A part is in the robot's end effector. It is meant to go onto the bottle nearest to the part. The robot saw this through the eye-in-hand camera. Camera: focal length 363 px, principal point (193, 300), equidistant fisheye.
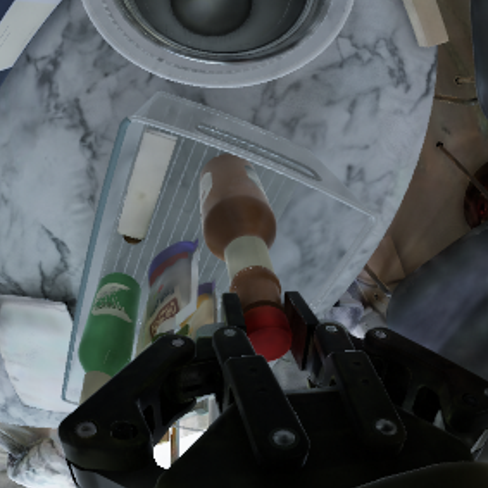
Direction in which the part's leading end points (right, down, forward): [0.00, -0.65, 0.76]
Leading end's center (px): (261, 325)
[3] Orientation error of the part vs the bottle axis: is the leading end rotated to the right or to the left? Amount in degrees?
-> 0°
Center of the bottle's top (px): (261, 318)
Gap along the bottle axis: 2.9 mm
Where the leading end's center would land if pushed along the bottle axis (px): (261, 321)
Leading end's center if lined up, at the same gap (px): (262, 323)
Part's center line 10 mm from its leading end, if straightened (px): (264, 341)
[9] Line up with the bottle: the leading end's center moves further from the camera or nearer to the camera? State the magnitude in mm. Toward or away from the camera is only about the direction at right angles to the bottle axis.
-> Nearer, 1.9 mm
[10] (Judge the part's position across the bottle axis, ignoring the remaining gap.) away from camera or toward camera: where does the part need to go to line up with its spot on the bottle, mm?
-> toward camera, 1.9 mm
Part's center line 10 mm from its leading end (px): (265, 341)
